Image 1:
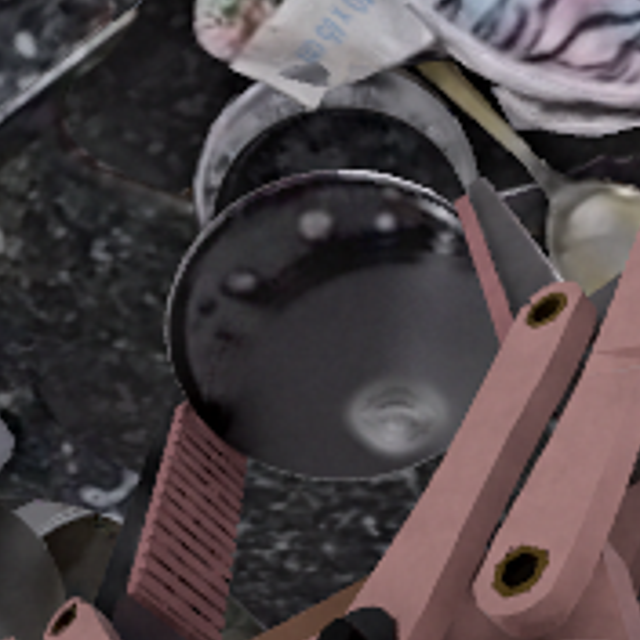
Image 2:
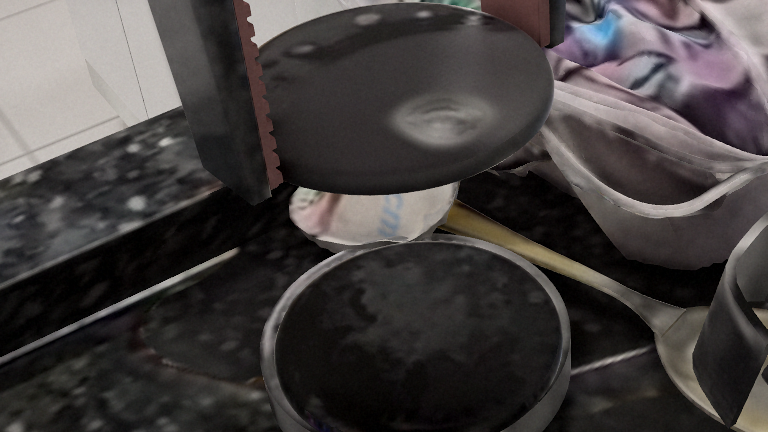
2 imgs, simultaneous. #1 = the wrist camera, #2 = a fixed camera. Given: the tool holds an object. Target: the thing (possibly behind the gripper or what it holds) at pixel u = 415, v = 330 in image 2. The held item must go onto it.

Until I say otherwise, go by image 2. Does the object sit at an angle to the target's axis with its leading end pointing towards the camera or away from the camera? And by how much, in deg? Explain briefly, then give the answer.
Leading end at [388, 97]
10 mm back along its center line: [384, 57]
If it were straight, that would be at [383, 57]
The difference has a component of 0.2 px away from the camera
At about 2.5 px/mm, that's 0.2 / 2.5 = 0.1 mm
Its back end leans asin(0.1 / 10) = 1° that way, so its leading end points towards the camera
=> Towards, 1°

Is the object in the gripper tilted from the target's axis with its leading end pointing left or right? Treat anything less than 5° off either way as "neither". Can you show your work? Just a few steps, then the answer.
Leading end at [388, 97]
10 mm back along its center line: [384, 57]
If it were straight, that would be at [383, 57]
The difference has a component of 0.8 px right
At about 4.81 px/mm, that's 0.8 / 4.81 = 0.2 mm
Its back end leans asin(0.2 / 10) = 1° that way, so its leading end points left
=> neither

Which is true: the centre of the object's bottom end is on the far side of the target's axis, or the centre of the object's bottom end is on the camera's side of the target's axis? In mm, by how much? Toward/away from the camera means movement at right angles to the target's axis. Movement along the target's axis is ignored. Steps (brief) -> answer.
Image 2: leading end at [388, 97], target at [415, 330]
Image 1: leading end at [341, 334], target at [341, 236]
Let g be the gap along the axis, d the offset away from image 2's camera, and s the offset to the right in image 2
s ≈ 0.5 mm
In image 2 it looks 49.7 mm out along the axis: 0.72 g + 0.69 d = 49.7
In image 1 it looks 19.6 mm out along the axis: 0.4 g - 0.91 d - 0.07 s = 19.6
Solving: g = 63.1 mm, d = 6.2 mm
=> Far side, 6.2 mm
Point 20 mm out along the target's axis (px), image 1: [341, 269]
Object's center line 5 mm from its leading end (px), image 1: [341, 346]
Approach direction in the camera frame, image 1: [0.08, -0.50, 0.86]
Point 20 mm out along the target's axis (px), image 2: [408, 268]
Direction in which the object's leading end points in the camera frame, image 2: [0.09, 0.78, 0.61]
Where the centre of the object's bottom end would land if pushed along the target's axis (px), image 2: [415, 312]
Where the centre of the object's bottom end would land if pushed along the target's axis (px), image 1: [341, 214]
